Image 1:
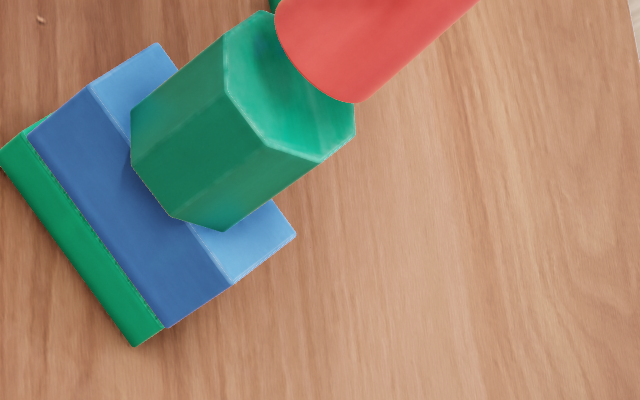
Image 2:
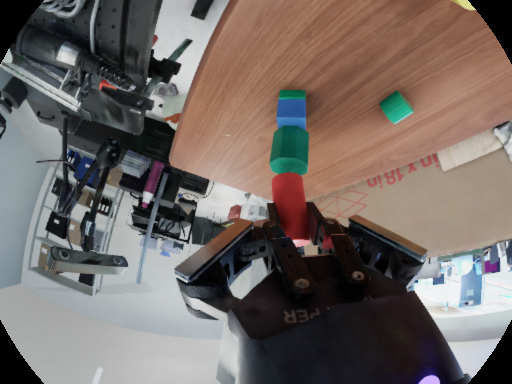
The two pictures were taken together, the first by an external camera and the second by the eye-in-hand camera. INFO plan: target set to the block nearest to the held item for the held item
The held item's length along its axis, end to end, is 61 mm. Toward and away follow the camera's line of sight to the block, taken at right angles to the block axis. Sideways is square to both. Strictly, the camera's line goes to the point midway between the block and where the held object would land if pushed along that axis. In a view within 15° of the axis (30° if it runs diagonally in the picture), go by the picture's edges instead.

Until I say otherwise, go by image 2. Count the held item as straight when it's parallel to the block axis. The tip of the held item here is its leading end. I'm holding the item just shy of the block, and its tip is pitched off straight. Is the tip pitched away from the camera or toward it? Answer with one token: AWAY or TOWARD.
AWAY
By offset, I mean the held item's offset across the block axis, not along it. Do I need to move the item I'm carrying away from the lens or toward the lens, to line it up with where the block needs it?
I need to move it away from the lens.
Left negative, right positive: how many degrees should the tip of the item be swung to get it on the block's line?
9°
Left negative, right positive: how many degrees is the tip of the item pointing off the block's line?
-9°
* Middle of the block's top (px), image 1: x=291, y=84
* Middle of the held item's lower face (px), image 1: x=323, y=50
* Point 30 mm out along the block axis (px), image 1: x=371, y=22
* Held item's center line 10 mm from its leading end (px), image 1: x=352, y=24
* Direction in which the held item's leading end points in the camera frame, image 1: [-0.64, 0.55, 0.54]
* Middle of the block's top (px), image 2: x=288, y=168
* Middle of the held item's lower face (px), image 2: x=287, y=180
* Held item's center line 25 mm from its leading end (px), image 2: x=289, y=204
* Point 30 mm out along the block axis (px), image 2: x=286, y=196
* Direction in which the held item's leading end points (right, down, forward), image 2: [0.00, -0.88, 0.47]
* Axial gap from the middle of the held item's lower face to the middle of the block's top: 14.3 mm
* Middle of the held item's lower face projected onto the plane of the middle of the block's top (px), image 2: x=288, y=167
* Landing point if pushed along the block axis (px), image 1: x=286, y=79
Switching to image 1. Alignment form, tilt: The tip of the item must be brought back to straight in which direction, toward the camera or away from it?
The tip must be brought back 10° away from the camera.
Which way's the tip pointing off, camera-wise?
Toward the camera.
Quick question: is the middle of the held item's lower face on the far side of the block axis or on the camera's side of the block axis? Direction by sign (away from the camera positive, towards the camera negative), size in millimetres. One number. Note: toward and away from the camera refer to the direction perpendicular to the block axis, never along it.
-0.4
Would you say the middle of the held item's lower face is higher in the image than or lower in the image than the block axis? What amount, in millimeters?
1.5 mm higher
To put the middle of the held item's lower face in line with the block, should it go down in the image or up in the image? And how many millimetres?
1.5 mm down
